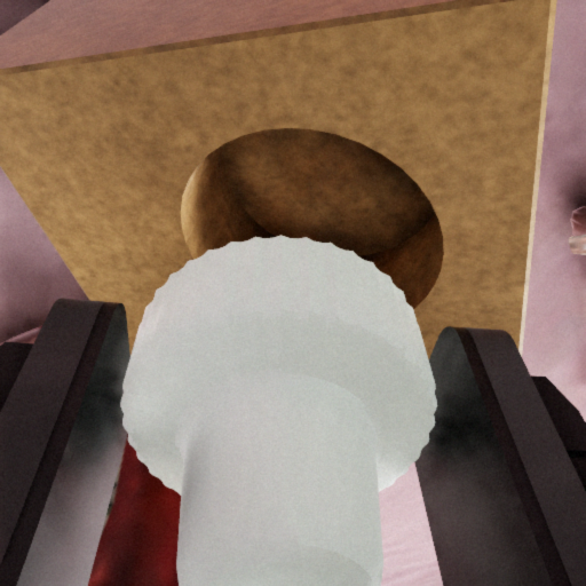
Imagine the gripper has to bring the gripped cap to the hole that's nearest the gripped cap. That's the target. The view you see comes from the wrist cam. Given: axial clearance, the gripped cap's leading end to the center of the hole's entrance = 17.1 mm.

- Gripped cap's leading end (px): (279, 354)
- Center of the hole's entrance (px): (306, 248)
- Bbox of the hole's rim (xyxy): [181, 128, 442, 334]
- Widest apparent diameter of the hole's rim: 267 px
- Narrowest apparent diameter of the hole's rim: 198 px
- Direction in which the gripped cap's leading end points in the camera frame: [-0.02, -0.57, 0.82]
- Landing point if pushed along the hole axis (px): (304, 272)

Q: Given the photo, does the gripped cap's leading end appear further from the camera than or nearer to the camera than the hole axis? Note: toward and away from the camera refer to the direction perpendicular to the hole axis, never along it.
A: Further

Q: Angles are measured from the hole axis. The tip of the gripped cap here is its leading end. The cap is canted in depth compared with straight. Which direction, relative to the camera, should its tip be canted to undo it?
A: Toward the camera

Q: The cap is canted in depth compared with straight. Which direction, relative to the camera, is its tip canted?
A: Away from the camera

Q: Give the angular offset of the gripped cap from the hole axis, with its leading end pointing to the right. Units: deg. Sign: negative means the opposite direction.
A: -11

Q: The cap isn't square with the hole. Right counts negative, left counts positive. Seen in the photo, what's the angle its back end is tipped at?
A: -11°
